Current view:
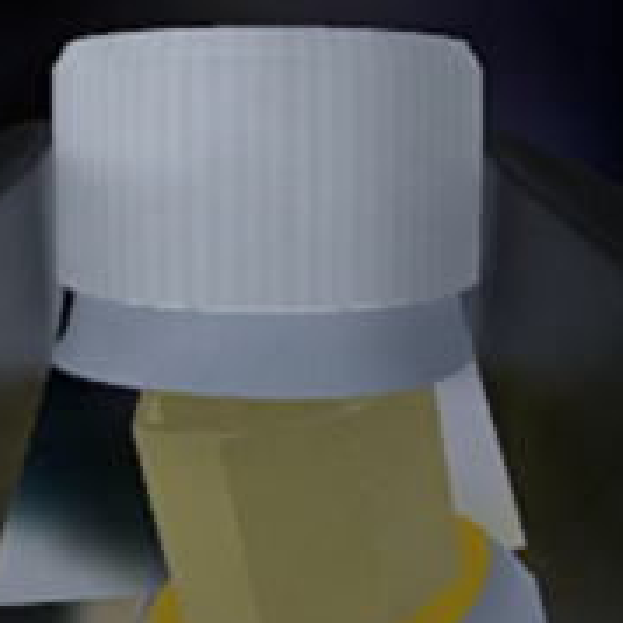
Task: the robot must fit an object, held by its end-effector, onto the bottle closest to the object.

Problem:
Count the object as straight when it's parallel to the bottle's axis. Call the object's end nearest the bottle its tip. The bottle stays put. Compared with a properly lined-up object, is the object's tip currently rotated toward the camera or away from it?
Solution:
The tip is rotated 4° toward the camera.
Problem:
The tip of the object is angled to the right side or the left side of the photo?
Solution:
It is angled to the left side.
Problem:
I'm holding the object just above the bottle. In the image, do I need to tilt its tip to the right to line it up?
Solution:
Yes
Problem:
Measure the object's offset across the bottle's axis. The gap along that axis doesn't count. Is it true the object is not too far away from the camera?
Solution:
Yes
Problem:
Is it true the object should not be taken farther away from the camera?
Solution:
No
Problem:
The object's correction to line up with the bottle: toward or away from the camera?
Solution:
Away
